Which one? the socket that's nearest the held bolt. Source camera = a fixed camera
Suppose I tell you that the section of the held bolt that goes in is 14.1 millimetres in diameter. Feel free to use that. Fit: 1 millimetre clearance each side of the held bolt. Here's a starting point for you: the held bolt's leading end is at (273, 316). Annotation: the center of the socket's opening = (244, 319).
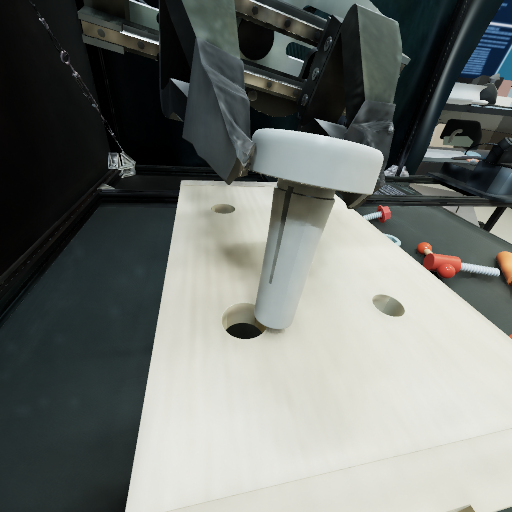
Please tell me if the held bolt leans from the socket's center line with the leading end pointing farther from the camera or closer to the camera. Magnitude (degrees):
12.3° closer
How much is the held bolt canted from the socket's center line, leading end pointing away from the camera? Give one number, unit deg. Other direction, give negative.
-12.3
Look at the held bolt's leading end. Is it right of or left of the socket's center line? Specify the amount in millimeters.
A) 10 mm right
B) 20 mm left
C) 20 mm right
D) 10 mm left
A
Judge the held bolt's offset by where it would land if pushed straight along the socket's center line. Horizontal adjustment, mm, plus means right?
-10 mm
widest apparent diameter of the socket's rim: 46 px
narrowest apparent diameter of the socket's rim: 36 px
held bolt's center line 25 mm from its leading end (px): (289, 250)
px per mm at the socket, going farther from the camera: 2.2
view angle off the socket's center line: 40.7°
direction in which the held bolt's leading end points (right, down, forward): [-0.18, 0.91, 0.38]
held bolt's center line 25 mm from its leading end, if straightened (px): (284, 257)
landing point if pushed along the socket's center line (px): (272, 322)
